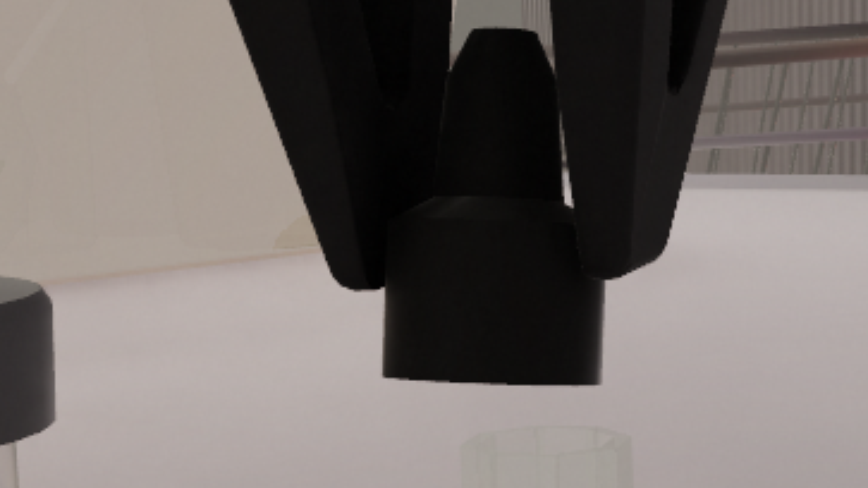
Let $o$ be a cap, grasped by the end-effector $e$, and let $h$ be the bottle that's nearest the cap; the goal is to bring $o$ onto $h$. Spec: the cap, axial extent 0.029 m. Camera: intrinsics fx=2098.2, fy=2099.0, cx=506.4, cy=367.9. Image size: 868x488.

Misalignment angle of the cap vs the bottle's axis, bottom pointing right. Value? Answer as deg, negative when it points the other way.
-3
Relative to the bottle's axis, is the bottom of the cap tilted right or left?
left
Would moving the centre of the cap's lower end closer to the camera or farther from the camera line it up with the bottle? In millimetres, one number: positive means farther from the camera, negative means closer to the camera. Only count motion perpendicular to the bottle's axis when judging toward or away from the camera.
-3.8
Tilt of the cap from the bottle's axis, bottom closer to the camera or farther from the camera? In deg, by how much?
closer, 8 degrees
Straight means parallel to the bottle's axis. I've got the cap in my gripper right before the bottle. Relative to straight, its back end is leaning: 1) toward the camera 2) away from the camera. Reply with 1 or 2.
2
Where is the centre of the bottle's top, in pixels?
[545, 439]
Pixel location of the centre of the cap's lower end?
[491, 382]
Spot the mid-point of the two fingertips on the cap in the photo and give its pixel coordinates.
[501, 273]
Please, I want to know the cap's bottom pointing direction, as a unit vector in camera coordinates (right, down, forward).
[-0.02, 1.00, 0.02]
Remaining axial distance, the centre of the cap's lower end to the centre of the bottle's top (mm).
4.3 mm
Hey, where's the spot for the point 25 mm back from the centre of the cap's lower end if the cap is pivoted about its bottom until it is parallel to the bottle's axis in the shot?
[482, 80]
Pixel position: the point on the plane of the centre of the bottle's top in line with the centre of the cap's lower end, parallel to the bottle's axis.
[492, 432]
